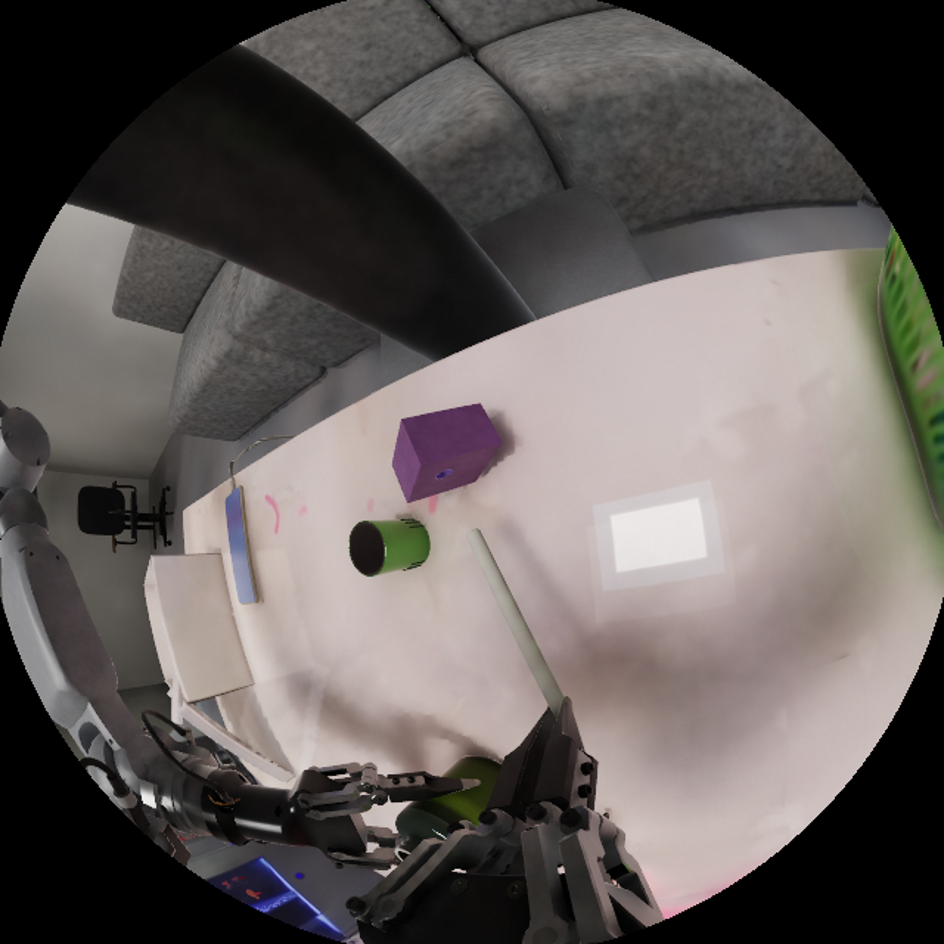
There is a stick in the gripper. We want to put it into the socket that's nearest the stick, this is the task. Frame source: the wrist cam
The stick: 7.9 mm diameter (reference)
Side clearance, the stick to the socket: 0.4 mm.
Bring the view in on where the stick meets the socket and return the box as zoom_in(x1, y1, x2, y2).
zoom_in(370, 420, 540, 590)
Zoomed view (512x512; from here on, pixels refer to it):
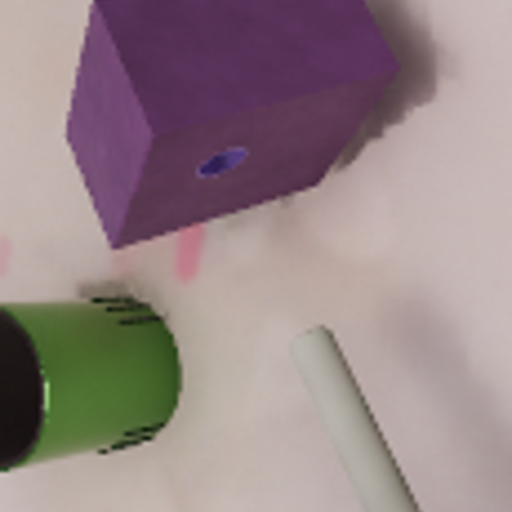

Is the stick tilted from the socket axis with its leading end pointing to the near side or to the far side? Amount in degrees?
11° to the far side

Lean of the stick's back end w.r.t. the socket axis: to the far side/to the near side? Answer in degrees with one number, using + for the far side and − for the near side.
-11

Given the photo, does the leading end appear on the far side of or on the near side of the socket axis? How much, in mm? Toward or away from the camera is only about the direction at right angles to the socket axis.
Unclear from this view: somewhere between 1.0 mm to the near side and 9.0 mm to the far side. I'd look again from closer, or from another side.

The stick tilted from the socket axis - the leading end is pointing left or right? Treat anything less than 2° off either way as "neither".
neither
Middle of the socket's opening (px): [222, 162]
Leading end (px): [308, 338]
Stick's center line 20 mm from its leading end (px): [359, 442]
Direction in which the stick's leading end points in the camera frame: [-0.40, -0.77, 0.49]
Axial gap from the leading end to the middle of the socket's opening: 34.2 mm
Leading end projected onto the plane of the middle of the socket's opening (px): [226, 164]
